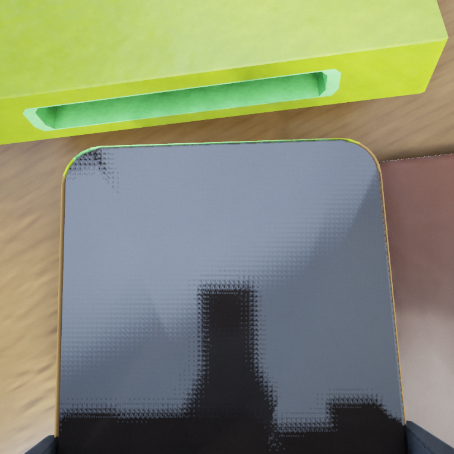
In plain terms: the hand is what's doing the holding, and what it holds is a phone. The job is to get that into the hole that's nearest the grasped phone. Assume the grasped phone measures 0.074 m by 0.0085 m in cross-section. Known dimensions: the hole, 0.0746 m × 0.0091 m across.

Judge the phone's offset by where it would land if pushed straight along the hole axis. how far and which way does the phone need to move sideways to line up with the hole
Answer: 9.9 mm left
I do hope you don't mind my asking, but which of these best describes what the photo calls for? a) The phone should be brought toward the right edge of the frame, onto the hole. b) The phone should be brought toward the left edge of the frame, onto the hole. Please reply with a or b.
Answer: b
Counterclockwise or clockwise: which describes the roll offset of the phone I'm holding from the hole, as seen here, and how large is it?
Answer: Clockwise, 7°.
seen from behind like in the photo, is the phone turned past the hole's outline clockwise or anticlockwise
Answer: clockwise
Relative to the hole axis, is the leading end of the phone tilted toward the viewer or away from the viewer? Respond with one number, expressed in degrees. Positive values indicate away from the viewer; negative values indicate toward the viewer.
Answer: -13
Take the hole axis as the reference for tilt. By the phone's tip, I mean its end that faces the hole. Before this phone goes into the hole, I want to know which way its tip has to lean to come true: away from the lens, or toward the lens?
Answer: Away from the lens
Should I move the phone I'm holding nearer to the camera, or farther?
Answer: I should move it farther.
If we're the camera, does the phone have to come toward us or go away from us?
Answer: away from us
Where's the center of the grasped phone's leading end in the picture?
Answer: [220, 146]
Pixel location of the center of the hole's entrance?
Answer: [179, 102]
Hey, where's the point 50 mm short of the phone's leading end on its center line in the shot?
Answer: [228, 361]
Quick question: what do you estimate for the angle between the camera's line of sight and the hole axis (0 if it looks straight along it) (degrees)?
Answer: 52 degrees
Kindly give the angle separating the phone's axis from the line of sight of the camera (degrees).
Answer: 70 degrees
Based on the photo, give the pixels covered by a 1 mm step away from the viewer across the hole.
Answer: 2.5
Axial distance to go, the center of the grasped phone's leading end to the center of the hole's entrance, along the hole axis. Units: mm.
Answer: 14.9 mm
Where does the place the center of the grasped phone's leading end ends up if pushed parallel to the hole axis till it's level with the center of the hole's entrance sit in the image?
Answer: [217, 95]
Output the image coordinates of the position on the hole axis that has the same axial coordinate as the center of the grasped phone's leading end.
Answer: [180, 152]
